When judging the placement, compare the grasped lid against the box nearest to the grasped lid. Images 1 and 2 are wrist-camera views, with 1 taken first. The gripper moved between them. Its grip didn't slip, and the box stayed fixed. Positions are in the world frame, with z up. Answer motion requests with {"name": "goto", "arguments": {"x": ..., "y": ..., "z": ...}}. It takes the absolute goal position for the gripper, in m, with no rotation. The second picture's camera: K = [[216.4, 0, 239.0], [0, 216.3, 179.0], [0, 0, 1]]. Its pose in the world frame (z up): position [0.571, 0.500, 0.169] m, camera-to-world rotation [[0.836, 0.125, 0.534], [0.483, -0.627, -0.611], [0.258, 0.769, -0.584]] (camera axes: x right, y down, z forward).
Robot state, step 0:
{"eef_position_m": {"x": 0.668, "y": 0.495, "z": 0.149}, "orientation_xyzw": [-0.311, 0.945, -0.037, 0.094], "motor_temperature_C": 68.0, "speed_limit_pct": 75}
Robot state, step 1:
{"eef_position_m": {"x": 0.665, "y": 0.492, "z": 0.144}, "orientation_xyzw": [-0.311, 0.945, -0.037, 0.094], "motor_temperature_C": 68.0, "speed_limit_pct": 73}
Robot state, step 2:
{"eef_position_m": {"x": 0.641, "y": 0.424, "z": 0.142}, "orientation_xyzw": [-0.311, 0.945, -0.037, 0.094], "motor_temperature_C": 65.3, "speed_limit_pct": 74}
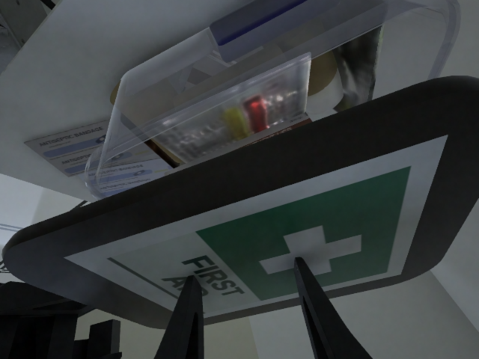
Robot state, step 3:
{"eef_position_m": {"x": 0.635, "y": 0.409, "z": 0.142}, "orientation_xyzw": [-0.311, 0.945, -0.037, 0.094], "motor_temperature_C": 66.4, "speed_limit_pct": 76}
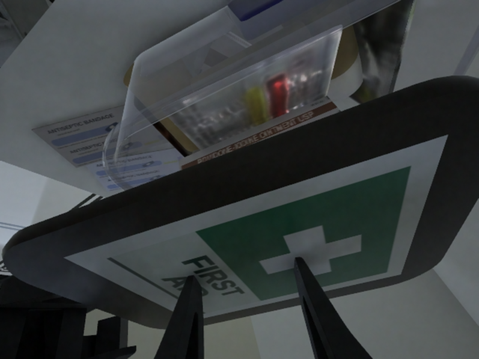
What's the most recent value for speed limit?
76%
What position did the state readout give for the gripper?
{"x": 0.635, "y": 0.409, "z": 0.142}
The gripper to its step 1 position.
{"name": "goto", "arguments": {"x": 0.665, "y": 0.492, "z": 0.144}}
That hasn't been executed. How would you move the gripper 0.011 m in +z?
{"name": "goto", "arguments": {"x": 0.635, "y": 0.409, "z": 0.153}}
